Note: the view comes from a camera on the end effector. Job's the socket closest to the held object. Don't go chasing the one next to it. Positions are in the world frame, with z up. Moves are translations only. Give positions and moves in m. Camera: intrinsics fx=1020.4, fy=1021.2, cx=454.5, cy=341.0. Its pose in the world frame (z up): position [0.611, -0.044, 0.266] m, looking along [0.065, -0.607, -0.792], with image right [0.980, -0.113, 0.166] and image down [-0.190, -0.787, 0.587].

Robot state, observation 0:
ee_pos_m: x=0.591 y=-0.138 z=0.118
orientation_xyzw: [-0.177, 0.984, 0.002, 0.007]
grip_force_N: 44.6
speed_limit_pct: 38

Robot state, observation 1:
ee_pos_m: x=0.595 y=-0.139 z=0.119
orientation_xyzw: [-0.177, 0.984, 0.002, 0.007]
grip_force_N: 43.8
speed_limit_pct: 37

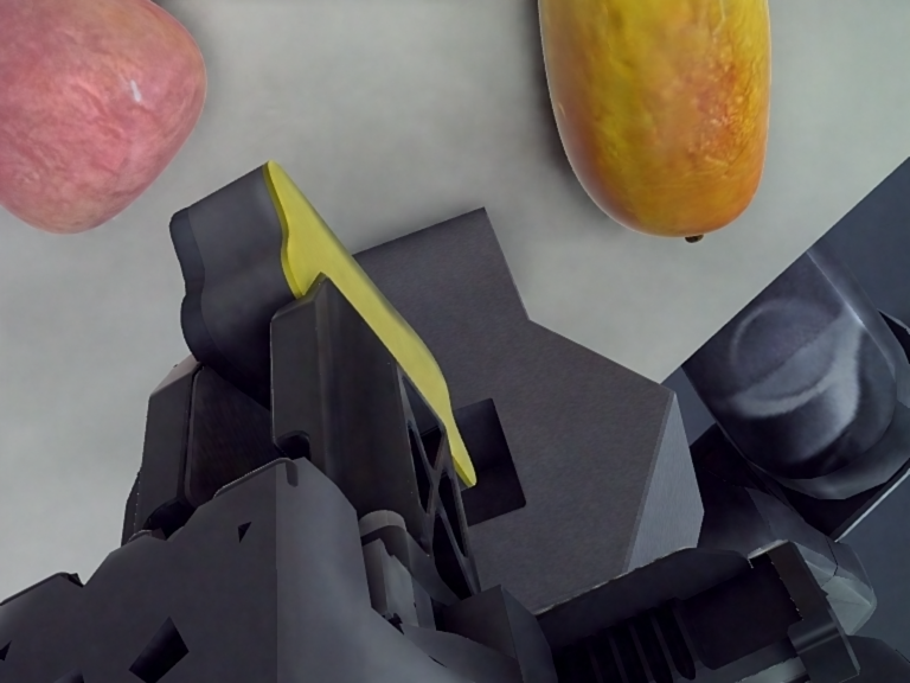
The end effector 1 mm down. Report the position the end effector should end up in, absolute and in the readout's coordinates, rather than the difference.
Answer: x=0.595 y=-0.139 z=0.118
